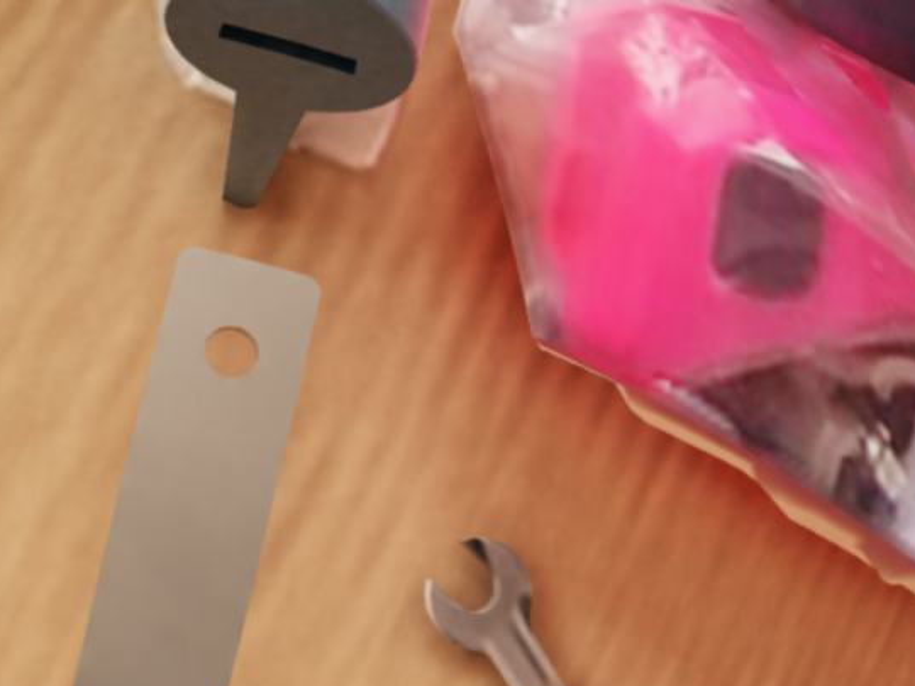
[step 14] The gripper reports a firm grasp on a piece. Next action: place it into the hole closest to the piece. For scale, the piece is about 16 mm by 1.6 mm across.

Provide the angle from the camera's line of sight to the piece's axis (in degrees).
67°

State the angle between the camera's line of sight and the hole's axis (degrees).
56°

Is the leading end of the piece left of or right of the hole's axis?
Right

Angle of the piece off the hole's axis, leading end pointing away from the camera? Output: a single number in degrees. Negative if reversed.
4

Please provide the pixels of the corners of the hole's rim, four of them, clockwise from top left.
(220, 22), (360, 61), (353, 75), (217, 37)

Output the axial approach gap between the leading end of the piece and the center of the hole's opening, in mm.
33 mm

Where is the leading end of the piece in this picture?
(252, 263)

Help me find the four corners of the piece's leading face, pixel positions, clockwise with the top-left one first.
(182, 243), (323, 280), (320, 284), (182, 248)

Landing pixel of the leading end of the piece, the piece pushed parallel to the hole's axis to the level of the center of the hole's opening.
(315, 32)

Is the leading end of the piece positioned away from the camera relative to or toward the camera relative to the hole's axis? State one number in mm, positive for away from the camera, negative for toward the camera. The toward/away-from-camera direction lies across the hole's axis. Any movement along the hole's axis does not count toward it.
-5

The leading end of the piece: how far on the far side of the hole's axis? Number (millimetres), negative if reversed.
-5

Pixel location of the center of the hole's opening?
(288, 47)

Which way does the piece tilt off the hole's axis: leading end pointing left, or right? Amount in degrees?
Left, 1°

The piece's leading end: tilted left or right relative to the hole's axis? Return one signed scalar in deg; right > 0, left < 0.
-1

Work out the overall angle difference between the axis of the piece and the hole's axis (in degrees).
4°
